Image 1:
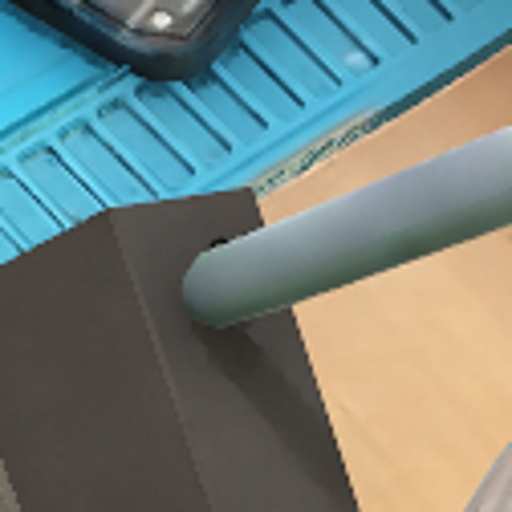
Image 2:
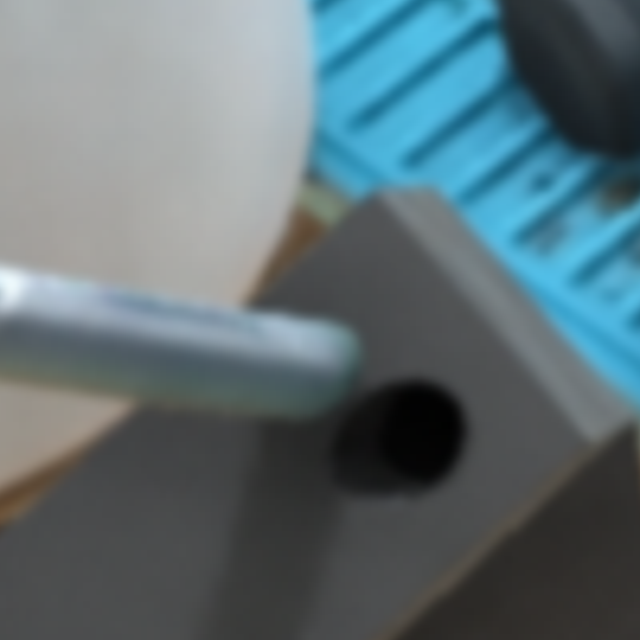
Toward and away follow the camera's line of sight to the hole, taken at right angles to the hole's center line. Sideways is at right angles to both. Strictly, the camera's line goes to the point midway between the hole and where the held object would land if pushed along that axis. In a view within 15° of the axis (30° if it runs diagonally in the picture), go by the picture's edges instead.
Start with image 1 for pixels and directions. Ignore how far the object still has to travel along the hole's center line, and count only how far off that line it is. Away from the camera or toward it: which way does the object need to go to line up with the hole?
away

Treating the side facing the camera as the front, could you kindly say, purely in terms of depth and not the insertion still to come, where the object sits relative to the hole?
In front of it

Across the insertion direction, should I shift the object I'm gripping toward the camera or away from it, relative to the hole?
I should shift it away from the camera.

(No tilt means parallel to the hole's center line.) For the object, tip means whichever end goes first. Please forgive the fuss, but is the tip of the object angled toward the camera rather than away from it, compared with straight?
No

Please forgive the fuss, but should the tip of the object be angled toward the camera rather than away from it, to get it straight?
Yes

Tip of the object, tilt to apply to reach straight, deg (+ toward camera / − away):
10°
